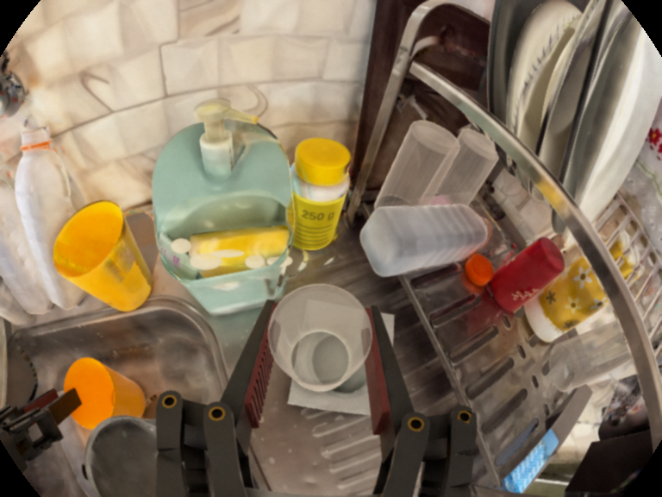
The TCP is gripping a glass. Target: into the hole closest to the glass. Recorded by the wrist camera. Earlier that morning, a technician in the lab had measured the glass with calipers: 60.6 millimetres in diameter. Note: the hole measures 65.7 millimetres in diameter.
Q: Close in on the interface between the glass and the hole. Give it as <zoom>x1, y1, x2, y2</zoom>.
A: <zoom>250, 220, 450, 420</zoom>
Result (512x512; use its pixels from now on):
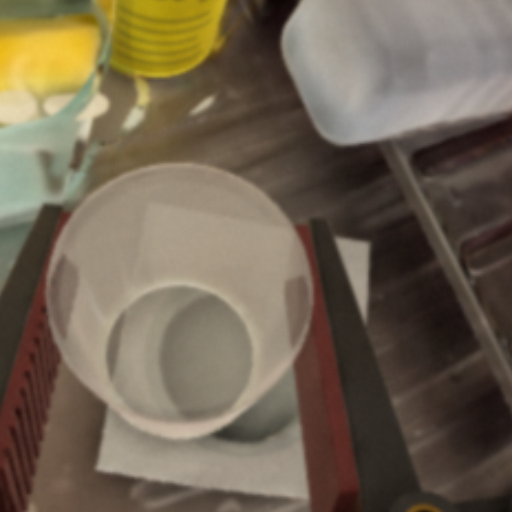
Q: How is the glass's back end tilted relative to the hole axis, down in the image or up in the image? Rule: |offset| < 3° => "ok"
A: down
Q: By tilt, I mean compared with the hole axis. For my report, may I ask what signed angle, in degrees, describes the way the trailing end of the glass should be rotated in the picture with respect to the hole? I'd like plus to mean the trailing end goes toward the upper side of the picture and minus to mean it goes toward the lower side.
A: +5°
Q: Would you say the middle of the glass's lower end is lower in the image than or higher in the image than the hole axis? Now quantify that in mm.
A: lower, 1.3 mm
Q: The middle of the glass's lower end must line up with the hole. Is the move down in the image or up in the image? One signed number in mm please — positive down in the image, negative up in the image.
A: -1.3
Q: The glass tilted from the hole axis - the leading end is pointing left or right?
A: right
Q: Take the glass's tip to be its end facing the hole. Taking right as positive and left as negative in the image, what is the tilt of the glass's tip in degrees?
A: 8°
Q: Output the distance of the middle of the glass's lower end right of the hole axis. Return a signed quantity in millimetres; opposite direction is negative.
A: -26.5
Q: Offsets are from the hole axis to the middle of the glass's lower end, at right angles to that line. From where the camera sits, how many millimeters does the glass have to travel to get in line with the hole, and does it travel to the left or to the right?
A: 26.5 mm, to the right
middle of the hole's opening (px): (245, 359)
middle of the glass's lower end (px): (179, 356)
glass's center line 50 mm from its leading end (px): (179, 339)
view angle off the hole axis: 17°
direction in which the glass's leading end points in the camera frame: [-0.04, 0.50, 0.87]
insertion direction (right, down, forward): [-0.17, 0.56, 0.81]
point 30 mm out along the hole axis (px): (265, 343)
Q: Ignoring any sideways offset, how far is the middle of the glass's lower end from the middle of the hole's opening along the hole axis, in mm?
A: Unclear at this size: about 0 to 26 mm. A closer look would settle it.
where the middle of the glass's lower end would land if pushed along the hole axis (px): (176, 360)
